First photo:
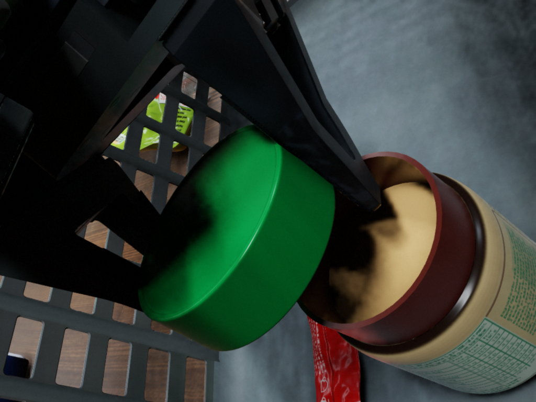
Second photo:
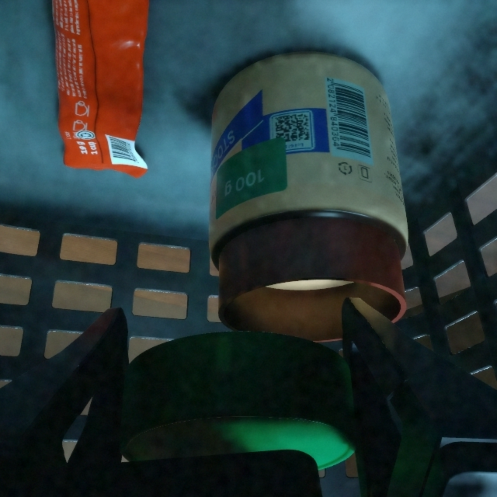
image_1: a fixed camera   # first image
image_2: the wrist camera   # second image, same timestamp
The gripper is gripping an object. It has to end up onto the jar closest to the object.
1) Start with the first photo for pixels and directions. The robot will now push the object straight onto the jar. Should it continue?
Not yet. Tilt the object's back end 4.8 deg toward the bottom of the picture and 6.3 deg nearer to the camera, pivoting on its leading end. Shift the object 18.2 mm toward the top of the picture and 14.5 mm nearer to the camera. Then push it straight on.
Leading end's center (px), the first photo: (255, 248)
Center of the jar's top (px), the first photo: (356, 235)
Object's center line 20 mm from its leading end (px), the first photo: (205, 217)
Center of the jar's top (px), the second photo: (311, 314)
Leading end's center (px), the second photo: (238, 380)
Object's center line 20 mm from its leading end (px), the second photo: (238, 449)
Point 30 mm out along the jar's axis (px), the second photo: (316, 411)
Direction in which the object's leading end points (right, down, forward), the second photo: [-0.02, -0.82, 0.57]
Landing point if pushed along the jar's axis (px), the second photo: (238, 311)
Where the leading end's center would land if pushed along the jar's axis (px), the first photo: (302, 271)
